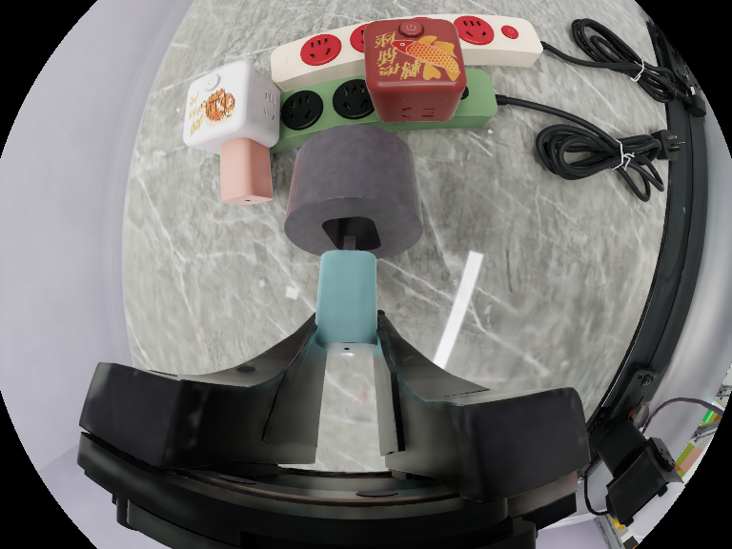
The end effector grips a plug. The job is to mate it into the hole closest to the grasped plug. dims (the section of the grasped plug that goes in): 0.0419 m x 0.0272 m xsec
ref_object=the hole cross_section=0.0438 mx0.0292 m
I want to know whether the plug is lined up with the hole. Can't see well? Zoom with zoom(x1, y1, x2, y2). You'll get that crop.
zoom(250, 160, 470, 380)
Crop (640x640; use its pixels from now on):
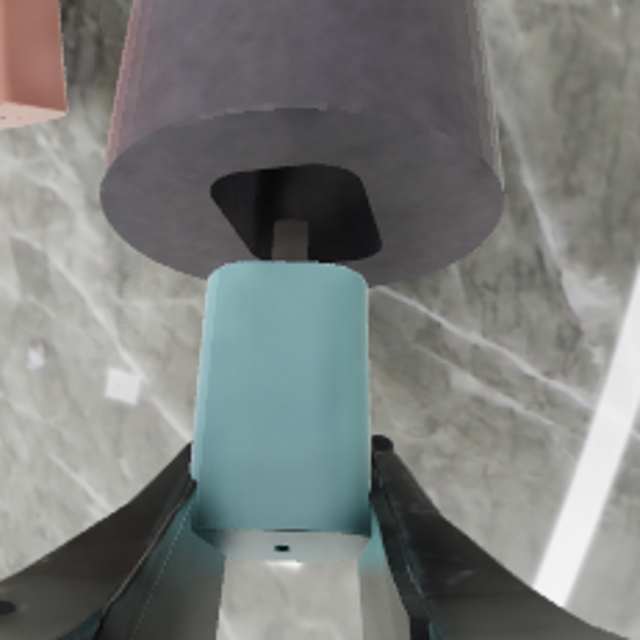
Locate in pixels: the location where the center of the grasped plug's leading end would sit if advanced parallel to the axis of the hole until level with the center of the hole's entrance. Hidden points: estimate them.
(292, 208)
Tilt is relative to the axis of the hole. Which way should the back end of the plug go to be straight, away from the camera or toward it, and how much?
Away from the camera, 5 degrees.
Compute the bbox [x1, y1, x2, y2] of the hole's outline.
[210, 164, 382, 265]
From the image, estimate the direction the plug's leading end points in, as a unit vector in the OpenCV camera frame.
[0.01, -0.92, 0.39]
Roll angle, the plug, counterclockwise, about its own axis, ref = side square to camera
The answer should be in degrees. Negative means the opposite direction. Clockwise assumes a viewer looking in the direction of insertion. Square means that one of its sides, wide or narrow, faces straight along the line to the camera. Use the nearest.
2
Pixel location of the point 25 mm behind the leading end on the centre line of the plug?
(287, 360)
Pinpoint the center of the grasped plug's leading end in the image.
(292, 238)
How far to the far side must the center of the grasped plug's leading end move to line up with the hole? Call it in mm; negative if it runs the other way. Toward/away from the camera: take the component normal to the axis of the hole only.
5.8
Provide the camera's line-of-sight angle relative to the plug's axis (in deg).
60
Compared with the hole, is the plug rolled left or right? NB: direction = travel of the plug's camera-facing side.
Right
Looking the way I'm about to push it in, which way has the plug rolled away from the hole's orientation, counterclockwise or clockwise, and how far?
Clockwise, 13°.
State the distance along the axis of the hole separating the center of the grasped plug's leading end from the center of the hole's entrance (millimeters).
6.5
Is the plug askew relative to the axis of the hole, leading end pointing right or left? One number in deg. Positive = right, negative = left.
1
